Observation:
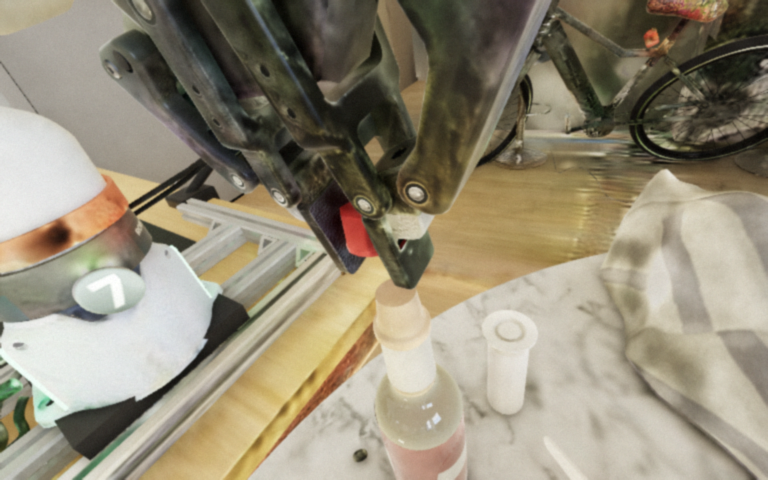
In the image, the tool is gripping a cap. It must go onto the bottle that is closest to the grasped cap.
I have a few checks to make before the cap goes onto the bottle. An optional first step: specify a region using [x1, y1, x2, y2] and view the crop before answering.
[310, 200, 440, 330]
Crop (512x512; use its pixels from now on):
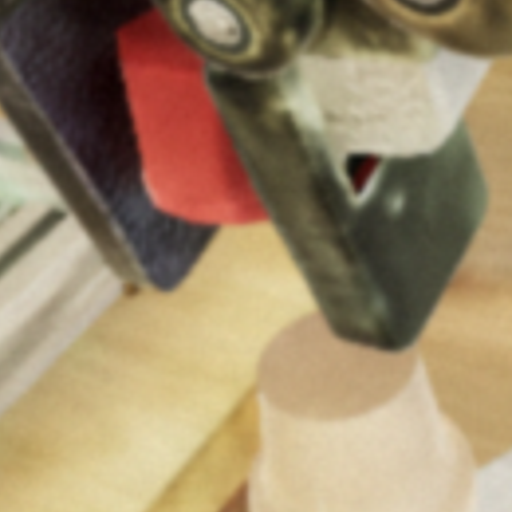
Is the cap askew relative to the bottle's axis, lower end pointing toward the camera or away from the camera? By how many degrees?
toward, 9°
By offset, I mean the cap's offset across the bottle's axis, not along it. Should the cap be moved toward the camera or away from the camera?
toward the camera
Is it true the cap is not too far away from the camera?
No
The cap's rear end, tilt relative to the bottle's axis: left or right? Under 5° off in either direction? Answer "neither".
neither
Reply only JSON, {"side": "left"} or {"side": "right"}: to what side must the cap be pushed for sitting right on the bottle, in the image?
{"side": "right"}
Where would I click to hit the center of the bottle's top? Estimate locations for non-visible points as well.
(336, 360)
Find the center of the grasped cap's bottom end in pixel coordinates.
(266, 164)
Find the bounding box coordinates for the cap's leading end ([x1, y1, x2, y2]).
[146, 112, 387, 225]
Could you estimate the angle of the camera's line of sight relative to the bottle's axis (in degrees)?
47°
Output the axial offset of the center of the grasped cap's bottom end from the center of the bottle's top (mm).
26.3 mm
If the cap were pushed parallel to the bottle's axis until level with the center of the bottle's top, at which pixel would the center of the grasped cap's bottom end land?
(310, 360)
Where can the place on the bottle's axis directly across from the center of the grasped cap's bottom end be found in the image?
(296, 164)
